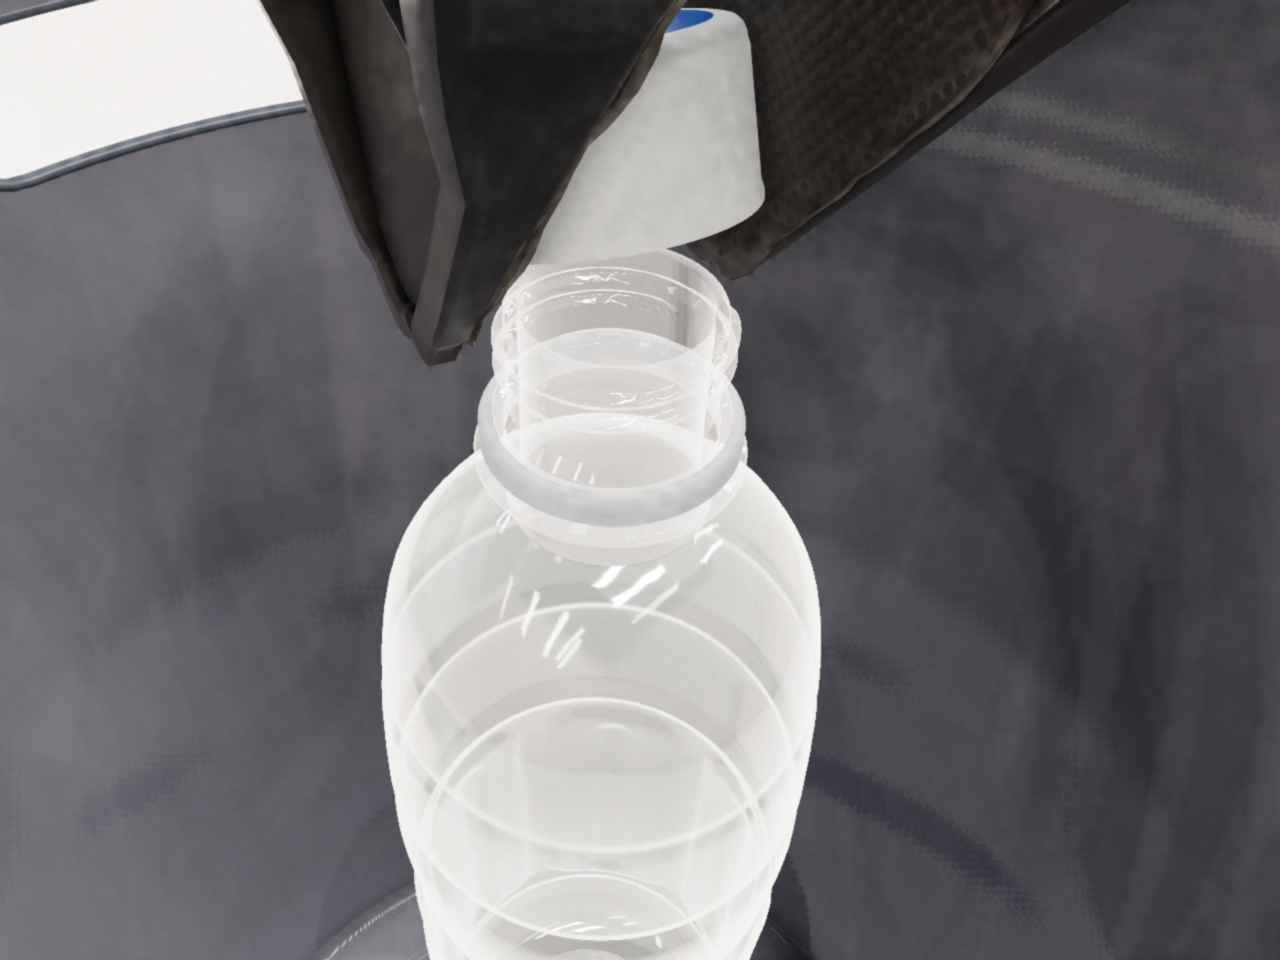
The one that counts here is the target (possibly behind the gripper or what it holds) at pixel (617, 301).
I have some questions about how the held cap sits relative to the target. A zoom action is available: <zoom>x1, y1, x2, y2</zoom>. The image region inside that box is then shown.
<zoom>370, 0, 960, 590</zoom>
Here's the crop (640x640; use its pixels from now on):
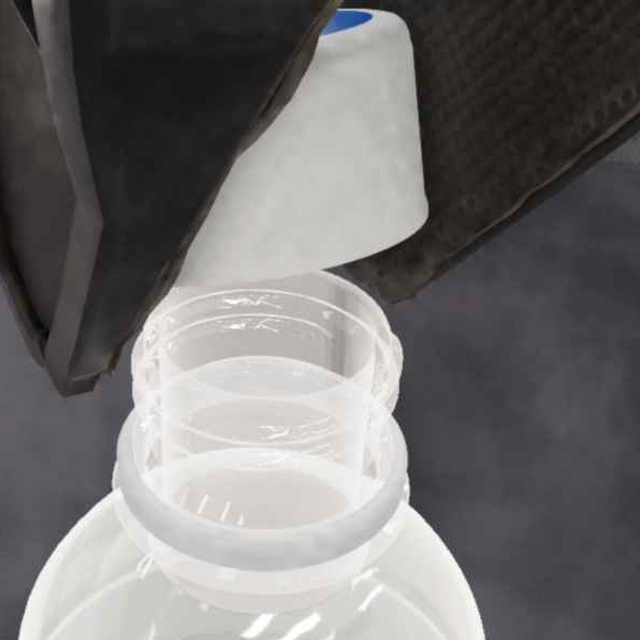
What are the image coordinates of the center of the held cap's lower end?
[252, 232]
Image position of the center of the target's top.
[268, 326]
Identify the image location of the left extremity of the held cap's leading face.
[79, 253]
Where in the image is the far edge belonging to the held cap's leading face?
[262, 191]
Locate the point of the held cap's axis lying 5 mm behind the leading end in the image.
[244, 175]
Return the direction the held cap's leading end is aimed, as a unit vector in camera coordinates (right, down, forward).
[0.12, 0.88, 0.46]
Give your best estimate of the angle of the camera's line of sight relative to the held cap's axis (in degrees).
75.8
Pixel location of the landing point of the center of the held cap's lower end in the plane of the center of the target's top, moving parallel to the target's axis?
[249, 356]
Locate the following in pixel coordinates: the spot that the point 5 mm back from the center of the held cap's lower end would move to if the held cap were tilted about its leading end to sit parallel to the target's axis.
[253, 181]
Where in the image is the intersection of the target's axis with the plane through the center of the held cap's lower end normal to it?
[272, 203]
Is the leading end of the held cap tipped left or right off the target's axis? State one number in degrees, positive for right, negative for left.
+9.5
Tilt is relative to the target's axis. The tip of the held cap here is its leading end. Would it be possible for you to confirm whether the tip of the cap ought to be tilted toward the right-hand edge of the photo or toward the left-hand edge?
It ought to be tilted toward the left-hand edge.
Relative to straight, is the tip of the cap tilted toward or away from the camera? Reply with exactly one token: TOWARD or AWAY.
TOWARD
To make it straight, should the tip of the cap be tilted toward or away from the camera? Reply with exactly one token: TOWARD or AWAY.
AWAY
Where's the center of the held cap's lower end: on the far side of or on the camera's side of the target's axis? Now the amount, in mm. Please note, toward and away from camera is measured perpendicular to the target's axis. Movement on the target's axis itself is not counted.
5.0 mm to the camera's side
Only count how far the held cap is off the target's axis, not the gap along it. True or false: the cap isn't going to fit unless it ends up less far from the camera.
False
